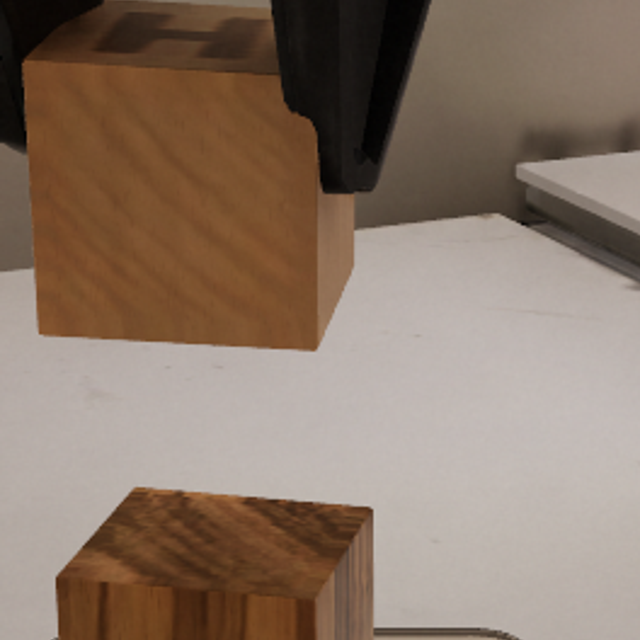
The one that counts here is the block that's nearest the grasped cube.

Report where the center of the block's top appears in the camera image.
(220, 539)
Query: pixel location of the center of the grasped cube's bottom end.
(203, 301)
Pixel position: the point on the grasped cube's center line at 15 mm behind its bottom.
(199, 168)
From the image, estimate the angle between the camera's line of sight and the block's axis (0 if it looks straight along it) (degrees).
68
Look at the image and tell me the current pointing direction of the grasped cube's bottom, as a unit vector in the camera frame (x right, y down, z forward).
[-0.06, 0.90, 0.43]
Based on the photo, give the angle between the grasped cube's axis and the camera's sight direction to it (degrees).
71
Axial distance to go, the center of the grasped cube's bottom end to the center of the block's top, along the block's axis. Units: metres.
0.0279 m
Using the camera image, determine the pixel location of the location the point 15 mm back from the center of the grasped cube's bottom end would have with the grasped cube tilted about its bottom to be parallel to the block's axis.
(199, 167)
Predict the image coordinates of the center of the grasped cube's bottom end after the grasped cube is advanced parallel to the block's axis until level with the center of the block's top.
(209, 535)
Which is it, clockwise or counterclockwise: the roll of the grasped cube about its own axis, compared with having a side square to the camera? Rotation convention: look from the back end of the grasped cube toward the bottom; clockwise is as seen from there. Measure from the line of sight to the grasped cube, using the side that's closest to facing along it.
Clockwise
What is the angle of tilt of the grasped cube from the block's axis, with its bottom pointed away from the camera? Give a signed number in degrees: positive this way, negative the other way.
2
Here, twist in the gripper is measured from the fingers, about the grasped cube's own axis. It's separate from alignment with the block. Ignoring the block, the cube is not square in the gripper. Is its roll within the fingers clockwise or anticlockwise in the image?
Anticlockwise
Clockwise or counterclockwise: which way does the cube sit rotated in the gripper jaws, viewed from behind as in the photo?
Counterclockwise
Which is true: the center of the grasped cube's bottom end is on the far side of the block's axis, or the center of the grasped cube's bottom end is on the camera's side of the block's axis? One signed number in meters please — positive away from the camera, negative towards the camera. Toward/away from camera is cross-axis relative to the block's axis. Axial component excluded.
0.0011
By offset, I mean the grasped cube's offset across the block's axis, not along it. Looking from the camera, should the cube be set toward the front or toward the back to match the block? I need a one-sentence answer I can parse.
It should be set toward the front.
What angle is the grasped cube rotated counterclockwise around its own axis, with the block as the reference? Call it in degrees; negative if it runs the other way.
6
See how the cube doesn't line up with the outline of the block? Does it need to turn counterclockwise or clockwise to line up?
clockwise
